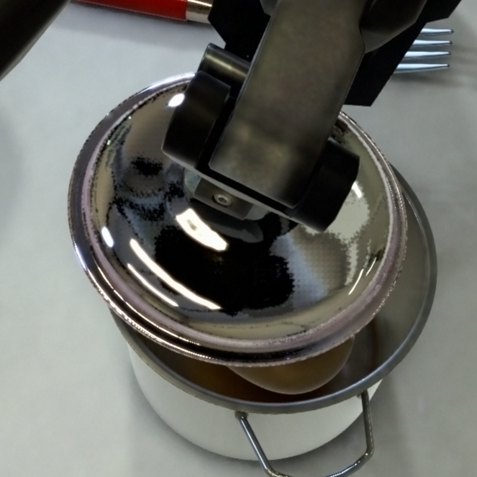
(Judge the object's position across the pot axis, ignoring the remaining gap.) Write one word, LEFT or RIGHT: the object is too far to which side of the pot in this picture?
LEFT
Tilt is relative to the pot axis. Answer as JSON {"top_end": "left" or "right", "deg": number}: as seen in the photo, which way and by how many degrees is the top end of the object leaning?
{"top_end": "right", "deg": 5}
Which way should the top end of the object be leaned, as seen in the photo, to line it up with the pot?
Left
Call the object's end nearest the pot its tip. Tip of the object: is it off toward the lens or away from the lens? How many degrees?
Toward the lens, 2°
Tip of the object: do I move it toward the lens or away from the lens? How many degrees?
Away from the lens, 2°
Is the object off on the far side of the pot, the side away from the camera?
Yes
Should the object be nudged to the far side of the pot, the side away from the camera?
No
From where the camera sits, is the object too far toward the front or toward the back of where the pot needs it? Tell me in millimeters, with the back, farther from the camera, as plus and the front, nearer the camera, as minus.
+9 mm
